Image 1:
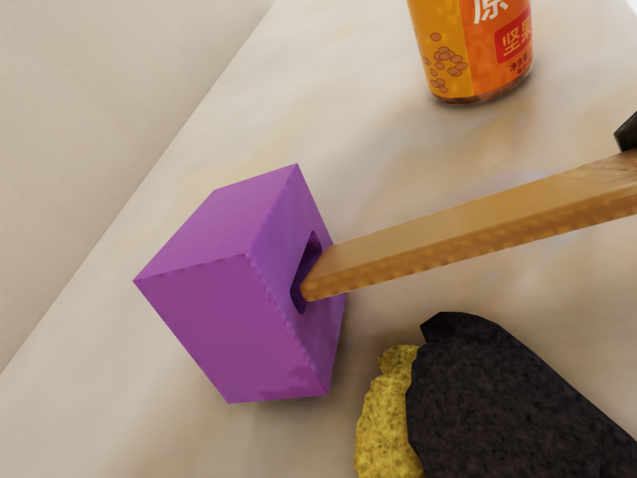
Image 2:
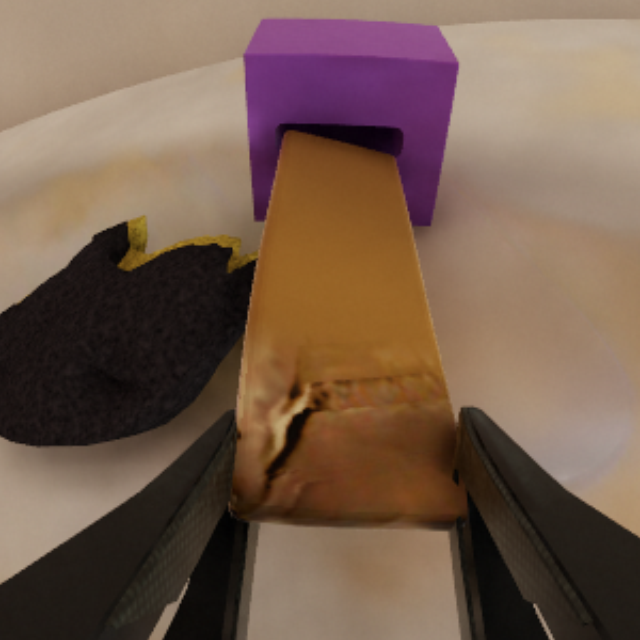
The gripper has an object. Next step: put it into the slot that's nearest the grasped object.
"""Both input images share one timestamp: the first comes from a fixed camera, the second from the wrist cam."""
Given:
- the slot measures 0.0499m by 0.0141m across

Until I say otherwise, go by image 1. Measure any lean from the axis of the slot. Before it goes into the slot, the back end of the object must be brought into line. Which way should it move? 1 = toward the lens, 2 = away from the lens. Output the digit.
2

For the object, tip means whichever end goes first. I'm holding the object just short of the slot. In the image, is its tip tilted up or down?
Down

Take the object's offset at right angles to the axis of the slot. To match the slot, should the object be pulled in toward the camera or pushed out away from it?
Pulled in

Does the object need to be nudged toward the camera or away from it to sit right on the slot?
Toward it

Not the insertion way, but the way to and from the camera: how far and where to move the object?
2 mm closer to the camera

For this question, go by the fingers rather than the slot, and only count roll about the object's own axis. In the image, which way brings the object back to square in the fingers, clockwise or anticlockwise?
anticlockwise

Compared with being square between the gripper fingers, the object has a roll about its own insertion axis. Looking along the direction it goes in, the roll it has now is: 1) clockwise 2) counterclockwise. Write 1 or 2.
1

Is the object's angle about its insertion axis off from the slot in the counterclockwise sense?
No.

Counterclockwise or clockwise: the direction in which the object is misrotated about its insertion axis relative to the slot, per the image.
clockwise

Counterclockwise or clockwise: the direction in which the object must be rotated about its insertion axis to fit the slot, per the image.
counterclockwise

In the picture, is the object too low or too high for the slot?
It's too low in the picture.

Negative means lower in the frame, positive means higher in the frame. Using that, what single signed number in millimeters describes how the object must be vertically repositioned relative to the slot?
+2 mm

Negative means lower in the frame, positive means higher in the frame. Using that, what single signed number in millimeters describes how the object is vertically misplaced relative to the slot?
-2 mm
